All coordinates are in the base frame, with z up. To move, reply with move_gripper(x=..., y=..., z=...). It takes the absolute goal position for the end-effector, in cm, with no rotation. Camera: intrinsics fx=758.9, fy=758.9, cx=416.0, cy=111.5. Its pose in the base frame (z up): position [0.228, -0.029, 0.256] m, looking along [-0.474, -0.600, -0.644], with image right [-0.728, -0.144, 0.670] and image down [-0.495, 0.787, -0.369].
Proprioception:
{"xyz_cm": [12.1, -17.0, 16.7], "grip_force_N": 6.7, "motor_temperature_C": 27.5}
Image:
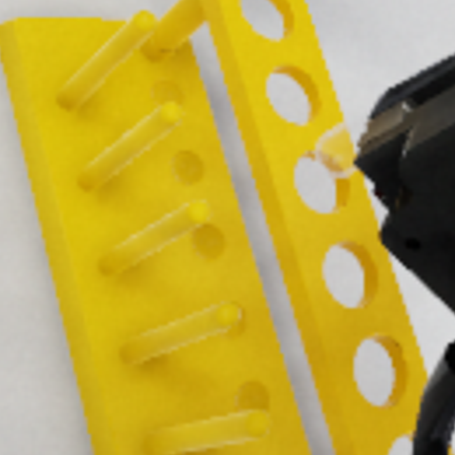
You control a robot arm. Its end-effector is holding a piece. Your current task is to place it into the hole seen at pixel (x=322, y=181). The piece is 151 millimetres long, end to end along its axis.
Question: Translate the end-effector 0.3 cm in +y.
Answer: move_gripper(x=12.1, y=-16.7, z=16.7)

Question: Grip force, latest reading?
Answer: 6.7 N
